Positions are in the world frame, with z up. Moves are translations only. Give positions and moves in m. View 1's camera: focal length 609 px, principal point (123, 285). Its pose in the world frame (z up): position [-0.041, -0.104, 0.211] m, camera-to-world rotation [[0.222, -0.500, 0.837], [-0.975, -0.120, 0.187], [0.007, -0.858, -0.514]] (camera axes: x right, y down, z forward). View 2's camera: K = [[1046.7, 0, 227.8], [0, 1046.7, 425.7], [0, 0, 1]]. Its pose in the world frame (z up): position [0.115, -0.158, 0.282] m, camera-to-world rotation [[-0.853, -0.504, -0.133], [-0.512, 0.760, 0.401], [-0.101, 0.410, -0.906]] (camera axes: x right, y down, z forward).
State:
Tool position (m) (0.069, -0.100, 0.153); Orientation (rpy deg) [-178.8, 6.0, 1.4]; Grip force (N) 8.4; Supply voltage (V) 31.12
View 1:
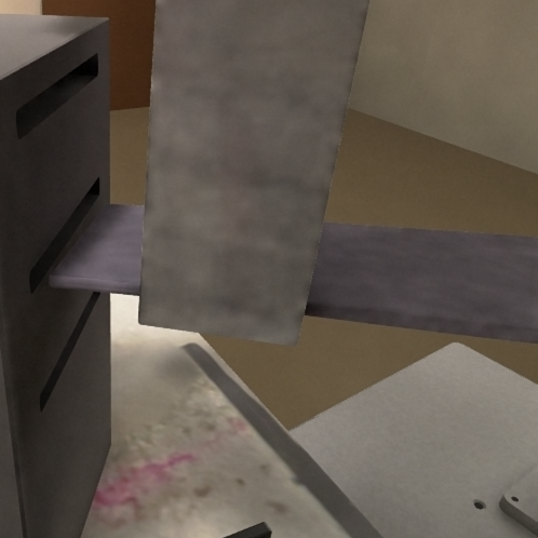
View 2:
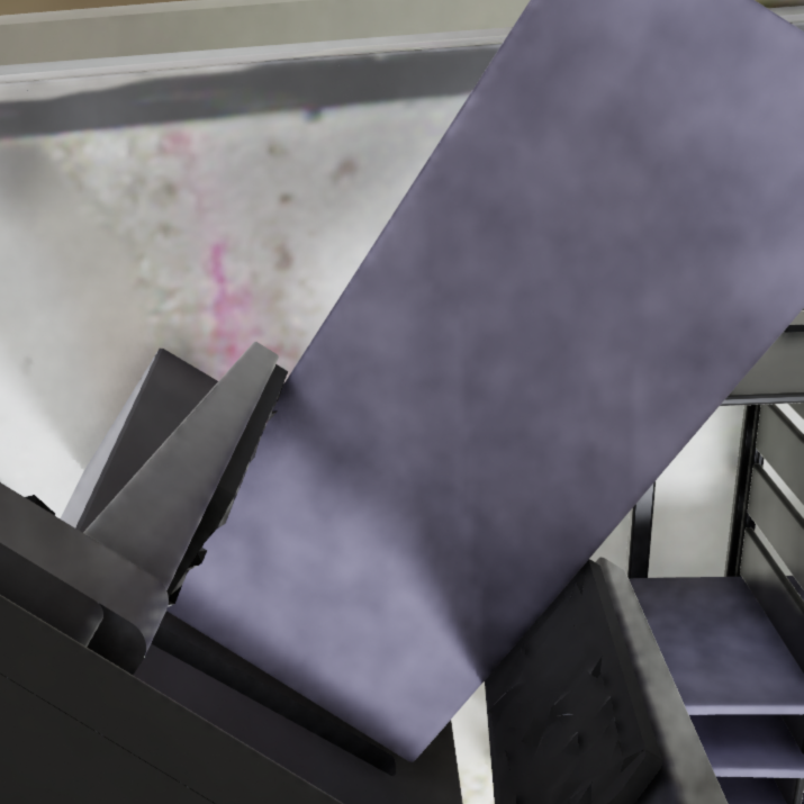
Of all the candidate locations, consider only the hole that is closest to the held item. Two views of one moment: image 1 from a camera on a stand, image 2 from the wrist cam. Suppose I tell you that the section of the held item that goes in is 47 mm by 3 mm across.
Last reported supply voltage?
31.12 V
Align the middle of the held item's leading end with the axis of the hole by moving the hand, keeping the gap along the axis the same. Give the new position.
(0.071, -0.100, 0.155)
